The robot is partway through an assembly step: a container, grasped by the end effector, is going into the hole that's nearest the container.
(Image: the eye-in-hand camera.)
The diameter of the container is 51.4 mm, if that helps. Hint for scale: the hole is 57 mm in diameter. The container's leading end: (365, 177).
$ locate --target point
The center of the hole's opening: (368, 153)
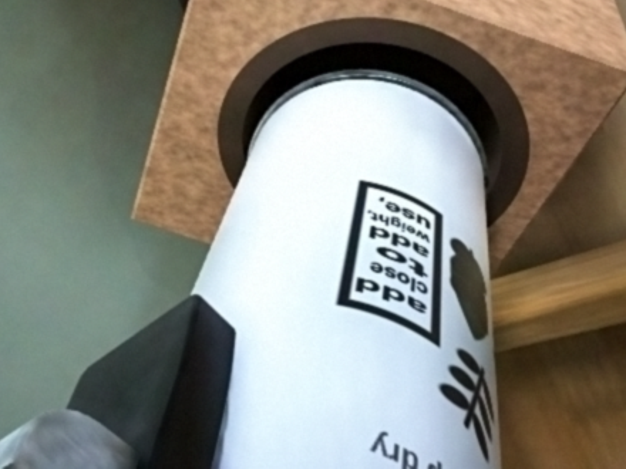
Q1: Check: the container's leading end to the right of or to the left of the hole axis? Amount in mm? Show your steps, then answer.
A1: Leading end at (365, 177), hole at (368, 153)
Gap along the axis ≈ 7.1 mm
Pushed straight in, it lands at (367, 156)
Its miss has a component of 1.1 px to the left
Scale that way ≈ 4.54 px/mm
Offset = 1.1 / 4.54 = 0.2 mm
Final answer: Left, 0.2 mm

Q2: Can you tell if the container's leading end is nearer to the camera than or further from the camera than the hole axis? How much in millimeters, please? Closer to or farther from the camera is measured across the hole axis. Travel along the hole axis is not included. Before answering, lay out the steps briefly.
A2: Leading end at (365, 177), hole at (368, 153)
Gap along the axis ≈ 7.1 mm
Pushed straight in, it lands at (367, 156)
Its miss has a component of 3.3 px further from the camera
Scale that way ≈ 3.52 px/mm
Offset = 3.3 / 3.52 = 0.9 mm
Final answer: Further, 0.9 mm

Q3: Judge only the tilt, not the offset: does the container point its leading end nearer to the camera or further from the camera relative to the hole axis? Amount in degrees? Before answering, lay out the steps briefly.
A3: Leading end at (365, 177)
50 mm back along its center line: (336, 341)
If it were straight, that would be at (344, 371)
The difference has a component of 25.6 px nearer to the camera
At about 3.82 px/mm, that's 25.6 / 3.82 = 6.7 mm
Its back end leans asin(6.7 / 50) = 8° that way, so its leading end points further from the camera
Final answer: Further, 8°

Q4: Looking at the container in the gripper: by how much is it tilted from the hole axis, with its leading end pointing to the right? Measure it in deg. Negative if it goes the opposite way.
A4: 2
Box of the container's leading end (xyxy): [248, 69, 488, 272]
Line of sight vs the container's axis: 33°
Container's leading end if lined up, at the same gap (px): (366, 174)
